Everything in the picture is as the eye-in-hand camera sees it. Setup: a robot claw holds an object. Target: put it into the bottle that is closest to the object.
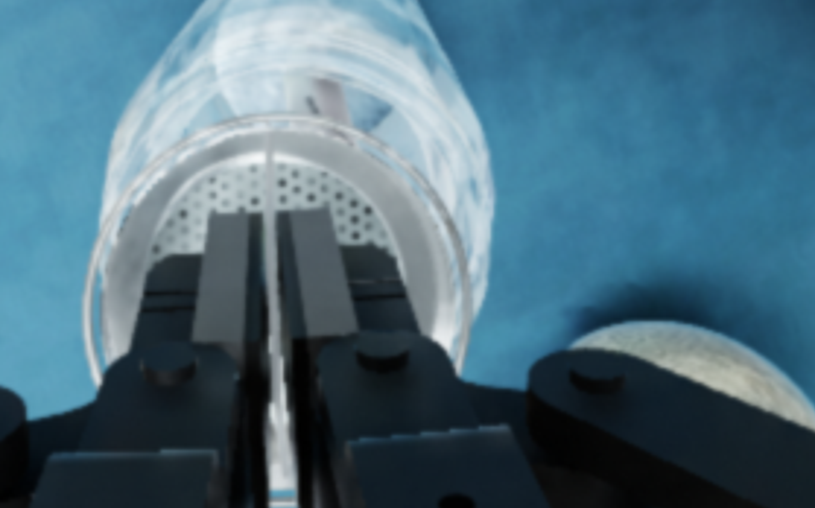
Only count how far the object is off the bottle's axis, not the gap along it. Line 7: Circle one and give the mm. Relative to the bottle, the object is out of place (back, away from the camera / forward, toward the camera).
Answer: Back, away from the camera, 1.9 mm
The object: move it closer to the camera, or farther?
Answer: Closer
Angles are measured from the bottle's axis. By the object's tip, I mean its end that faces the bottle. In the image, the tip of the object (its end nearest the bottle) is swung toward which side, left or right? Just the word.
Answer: left
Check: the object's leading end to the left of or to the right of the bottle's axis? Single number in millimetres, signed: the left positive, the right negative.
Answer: +2.4
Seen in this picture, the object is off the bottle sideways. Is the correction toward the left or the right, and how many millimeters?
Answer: Toward the right, 2.4 mm
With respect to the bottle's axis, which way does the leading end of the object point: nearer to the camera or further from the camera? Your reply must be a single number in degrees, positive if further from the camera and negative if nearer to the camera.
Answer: +11
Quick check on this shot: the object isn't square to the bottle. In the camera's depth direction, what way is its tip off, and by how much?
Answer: Away from the camera, 11°
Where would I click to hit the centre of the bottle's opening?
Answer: (294, 250)
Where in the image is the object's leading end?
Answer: (273, 290)
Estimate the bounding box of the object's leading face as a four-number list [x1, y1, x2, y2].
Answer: [115, 133, 427, 450]
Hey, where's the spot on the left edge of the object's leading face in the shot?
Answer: (116, 275)
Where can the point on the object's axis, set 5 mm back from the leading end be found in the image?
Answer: (275, 296)
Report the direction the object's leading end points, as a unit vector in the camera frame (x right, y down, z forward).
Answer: [-0.10, 0.07, 0.99]
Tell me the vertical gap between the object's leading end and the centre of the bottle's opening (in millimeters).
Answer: 12.8
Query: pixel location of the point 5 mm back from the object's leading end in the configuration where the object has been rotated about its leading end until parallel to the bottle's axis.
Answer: (271, 303)
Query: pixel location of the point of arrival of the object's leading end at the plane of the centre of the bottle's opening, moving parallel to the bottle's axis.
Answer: (277, 260)
